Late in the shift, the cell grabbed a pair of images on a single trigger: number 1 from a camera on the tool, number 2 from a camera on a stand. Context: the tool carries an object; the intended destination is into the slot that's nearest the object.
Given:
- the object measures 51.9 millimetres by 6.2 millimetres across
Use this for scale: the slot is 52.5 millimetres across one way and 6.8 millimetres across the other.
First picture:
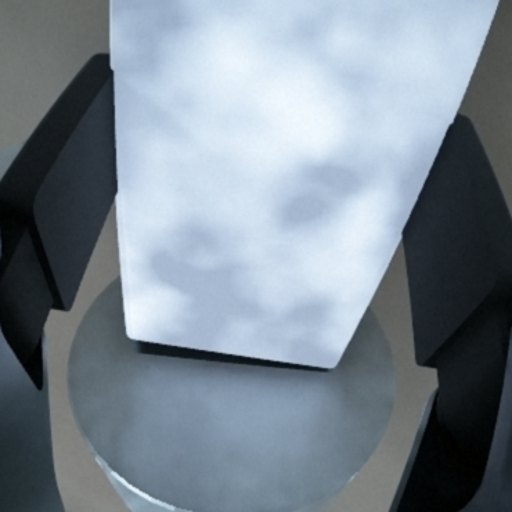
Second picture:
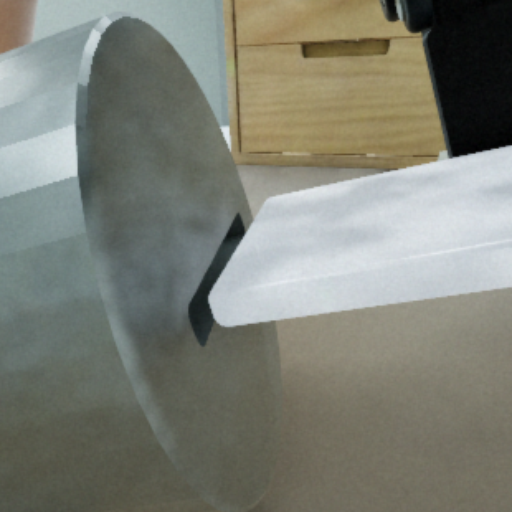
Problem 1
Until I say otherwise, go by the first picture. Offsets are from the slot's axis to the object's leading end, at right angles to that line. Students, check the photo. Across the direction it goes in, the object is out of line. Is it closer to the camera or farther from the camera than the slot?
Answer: Closer
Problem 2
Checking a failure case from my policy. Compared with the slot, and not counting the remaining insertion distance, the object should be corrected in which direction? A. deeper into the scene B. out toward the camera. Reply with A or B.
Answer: A
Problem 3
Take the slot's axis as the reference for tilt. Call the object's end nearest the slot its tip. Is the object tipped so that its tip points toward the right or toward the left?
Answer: Its tip points toward the left.
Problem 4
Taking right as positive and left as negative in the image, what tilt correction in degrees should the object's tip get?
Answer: 5°
